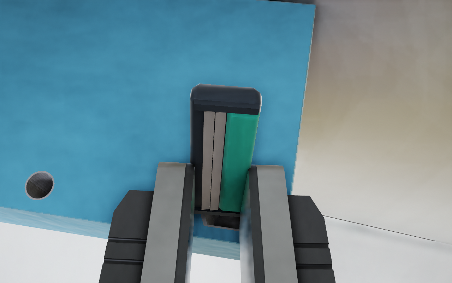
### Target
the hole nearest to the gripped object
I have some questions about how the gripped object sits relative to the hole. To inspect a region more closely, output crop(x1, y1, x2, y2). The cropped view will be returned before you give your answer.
crop(110, 50, 310, 250)
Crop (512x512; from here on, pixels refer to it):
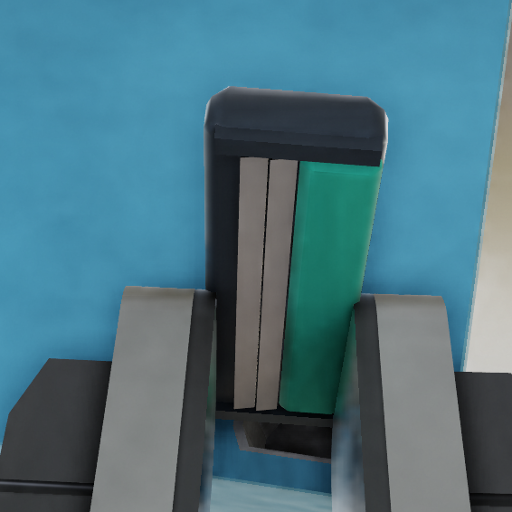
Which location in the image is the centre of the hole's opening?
(317, 419)
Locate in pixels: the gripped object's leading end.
(274, 399)
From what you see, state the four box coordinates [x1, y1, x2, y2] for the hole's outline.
[242, 377, 392, 466]
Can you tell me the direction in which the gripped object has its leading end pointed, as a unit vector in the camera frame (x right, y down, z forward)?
[-0.05, 0.55, 0.83]
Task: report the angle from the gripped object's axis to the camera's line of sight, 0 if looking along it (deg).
26.6°
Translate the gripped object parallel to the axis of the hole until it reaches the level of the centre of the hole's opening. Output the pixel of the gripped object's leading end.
(280, 414)
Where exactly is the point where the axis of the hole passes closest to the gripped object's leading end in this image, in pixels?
(313, 404)
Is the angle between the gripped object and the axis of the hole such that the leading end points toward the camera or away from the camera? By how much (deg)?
Toward, 8.0°
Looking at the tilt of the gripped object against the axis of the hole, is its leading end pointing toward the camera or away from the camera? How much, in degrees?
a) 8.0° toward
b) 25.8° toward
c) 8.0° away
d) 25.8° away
a
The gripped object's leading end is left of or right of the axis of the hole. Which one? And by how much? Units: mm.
Left, 2.9 mm
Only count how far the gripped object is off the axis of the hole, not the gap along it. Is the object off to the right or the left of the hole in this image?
The left
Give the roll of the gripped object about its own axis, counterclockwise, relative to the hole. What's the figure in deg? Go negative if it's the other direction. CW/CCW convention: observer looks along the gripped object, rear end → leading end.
6.7
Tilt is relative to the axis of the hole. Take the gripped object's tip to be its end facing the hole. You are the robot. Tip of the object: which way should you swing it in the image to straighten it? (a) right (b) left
a
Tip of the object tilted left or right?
Left
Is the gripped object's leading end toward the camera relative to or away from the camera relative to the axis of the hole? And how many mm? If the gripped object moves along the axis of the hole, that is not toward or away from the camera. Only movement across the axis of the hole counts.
Away, 1.6 mm
